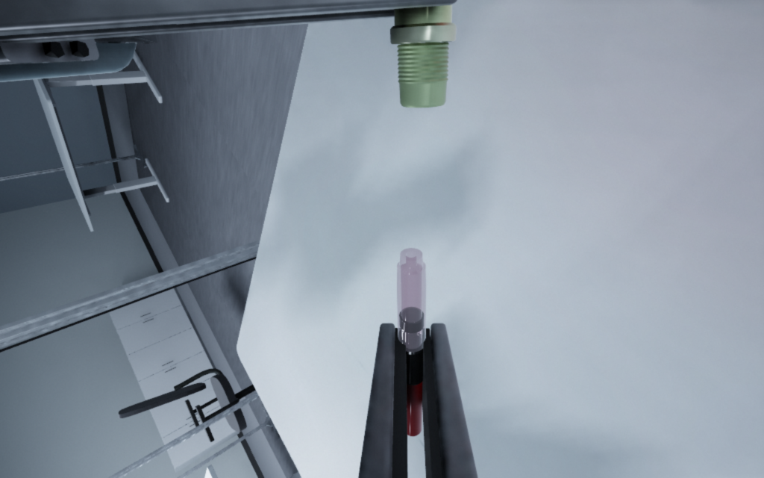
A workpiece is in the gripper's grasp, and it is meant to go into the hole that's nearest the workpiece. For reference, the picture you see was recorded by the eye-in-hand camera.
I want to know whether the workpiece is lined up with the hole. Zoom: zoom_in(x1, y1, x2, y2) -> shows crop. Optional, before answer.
zoom_in(160, 70, 550, 460)
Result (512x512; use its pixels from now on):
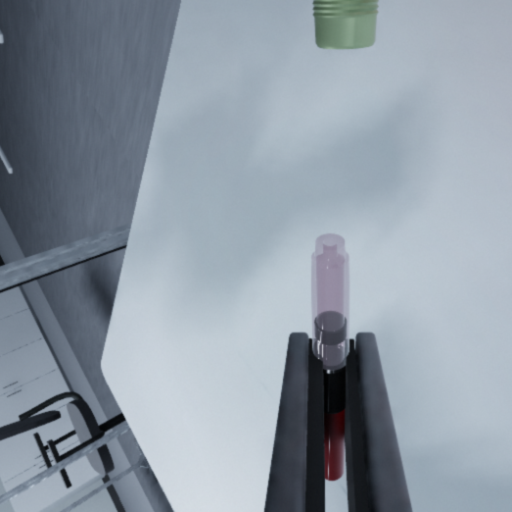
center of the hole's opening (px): (345,45)
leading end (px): (330,241)
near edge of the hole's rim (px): (345,49)
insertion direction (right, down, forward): [-0.04, -0.90, -0.43]
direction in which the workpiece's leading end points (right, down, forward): [-0.05, -0.84, -0.53]
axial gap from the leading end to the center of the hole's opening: 34.9 mm
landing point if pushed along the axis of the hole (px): (327,40)
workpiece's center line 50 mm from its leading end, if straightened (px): (332,438)
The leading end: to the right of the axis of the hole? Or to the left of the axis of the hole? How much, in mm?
left, 2.6 mm
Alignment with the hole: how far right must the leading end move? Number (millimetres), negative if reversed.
2.6
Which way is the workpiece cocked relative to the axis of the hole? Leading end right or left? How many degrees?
0 degrees
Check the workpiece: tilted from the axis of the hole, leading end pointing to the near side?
yes
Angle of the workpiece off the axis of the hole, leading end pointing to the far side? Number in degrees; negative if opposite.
-6
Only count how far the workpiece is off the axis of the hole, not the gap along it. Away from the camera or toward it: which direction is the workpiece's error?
Away from the camera.
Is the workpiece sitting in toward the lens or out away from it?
out
